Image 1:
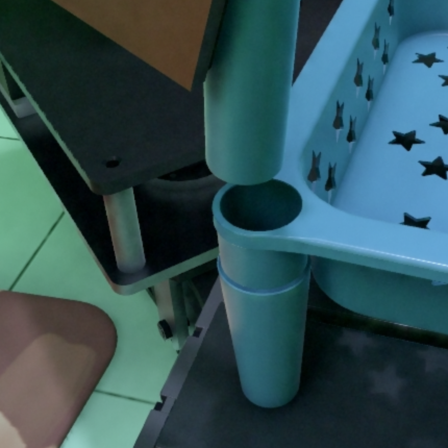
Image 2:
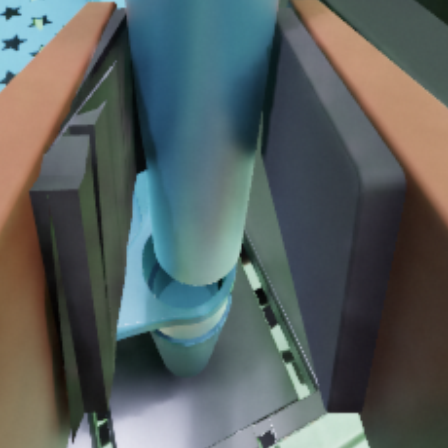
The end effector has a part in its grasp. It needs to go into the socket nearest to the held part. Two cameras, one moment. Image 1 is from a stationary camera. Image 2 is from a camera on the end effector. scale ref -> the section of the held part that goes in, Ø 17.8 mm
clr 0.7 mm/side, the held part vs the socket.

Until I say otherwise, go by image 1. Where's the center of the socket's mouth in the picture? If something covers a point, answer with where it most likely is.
[260, 202]
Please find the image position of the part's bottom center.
[244, 162]
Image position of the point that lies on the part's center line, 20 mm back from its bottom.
[247, 89]
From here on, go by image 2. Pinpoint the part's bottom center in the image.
[197, 242]
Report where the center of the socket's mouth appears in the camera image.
[185, 258]
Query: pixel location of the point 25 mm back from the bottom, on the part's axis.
[198, 163]
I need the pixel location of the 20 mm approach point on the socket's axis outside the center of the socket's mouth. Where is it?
[184, 215]
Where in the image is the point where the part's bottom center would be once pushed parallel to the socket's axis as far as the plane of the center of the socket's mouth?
[196, 267]
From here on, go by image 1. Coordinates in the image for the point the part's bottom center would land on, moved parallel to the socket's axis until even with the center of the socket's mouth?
[247, 205]
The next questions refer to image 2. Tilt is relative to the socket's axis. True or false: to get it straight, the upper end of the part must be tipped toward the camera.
True
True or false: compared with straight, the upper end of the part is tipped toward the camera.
False
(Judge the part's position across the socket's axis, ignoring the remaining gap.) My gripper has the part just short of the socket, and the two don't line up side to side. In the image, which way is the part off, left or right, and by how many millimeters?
Right, 3 mm
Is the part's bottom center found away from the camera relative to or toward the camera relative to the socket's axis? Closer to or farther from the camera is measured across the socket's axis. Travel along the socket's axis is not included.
toward
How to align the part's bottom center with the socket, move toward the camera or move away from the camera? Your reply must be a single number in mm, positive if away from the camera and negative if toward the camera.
2
